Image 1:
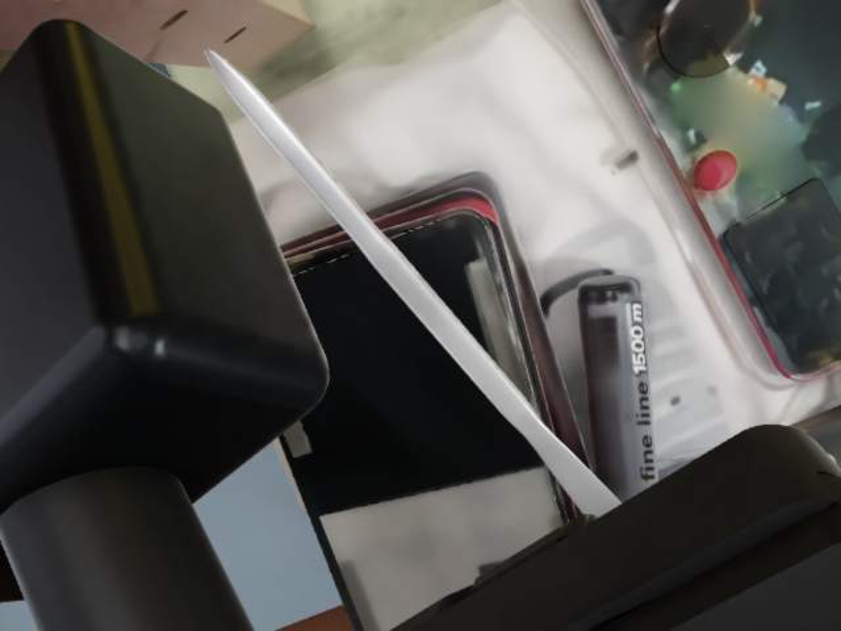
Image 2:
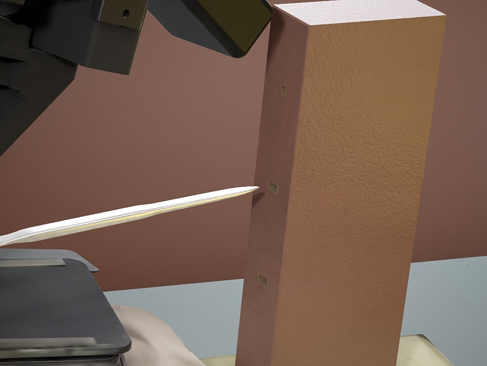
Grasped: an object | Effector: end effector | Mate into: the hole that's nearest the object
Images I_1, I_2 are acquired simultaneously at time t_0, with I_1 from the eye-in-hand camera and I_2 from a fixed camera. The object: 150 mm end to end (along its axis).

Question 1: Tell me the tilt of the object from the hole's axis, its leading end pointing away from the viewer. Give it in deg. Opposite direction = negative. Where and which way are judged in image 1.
2

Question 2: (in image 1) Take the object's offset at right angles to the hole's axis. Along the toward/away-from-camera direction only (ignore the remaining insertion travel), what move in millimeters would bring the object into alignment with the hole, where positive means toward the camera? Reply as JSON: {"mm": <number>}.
{"mm": -2.6}

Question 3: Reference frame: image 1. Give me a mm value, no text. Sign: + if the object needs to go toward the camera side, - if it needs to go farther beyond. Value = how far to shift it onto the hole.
-2.6

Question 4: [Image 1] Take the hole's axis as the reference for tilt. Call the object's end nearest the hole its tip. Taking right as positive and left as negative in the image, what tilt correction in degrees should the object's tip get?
7°

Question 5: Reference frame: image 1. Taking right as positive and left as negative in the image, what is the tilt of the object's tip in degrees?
-7°
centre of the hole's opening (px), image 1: (173, 20)
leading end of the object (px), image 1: (205, 48)
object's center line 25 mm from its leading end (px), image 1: (294, 151)
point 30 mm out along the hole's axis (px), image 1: (264, 155)
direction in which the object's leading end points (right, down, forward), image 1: [-0.64, -0.74, -0.21]
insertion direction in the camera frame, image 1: [-0.53, -0.81, -0.24]
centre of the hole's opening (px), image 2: (272, 187)
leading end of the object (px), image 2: (258, 187)
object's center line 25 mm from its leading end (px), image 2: (203, 198)
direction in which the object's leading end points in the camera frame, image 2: [0.79, -0.16, 0.59]
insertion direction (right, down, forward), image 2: [0.86, -0.11, 0.49]
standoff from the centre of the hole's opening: 7.9 mm
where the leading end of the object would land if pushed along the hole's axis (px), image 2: (277, 184)
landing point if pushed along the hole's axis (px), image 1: (180, 10)
